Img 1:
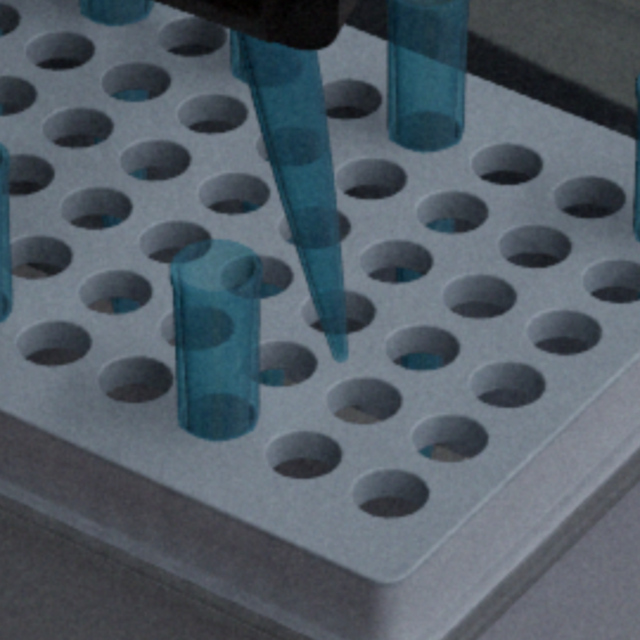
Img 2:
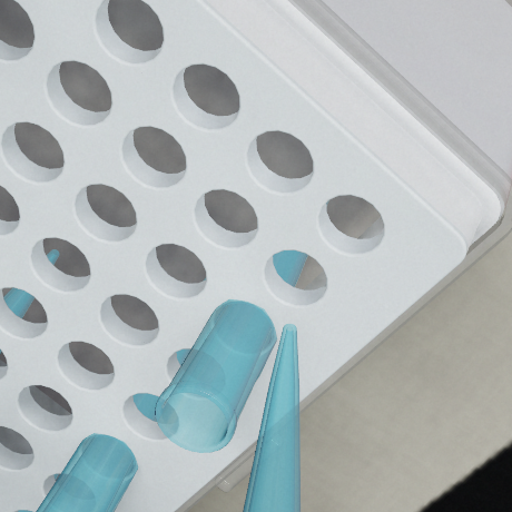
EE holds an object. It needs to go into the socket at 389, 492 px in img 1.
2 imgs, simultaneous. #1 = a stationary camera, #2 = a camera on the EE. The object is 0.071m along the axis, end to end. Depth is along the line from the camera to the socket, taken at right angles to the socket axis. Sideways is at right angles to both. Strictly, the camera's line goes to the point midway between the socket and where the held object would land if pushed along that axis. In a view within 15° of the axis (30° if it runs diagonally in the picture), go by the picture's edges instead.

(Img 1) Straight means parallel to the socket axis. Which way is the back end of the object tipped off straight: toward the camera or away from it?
The back end is tipped toward the camera.

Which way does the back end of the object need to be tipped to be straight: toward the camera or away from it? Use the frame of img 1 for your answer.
The back end needs to be tipped away from the camera.

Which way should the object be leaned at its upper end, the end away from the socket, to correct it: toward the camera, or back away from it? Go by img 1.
Back away from it

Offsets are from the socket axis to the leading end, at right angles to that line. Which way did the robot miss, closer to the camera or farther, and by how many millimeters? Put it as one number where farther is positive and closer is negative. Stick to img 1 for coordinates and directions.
+3 mm

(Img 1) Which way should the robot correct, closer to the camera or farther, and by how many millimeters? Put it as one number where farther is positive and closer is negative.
-3 mm

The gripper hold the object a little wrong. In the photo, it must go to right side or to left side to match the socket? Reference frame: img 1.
Right side

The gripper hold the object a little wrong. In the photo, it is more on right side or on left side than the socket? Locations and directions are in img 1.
Left side

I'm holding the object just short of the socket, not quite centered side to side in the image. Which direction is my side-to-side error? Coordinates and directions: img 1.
Leftward.

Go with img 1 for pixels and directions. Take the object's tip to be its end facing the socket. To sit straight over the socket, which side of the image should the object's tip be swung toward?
Left
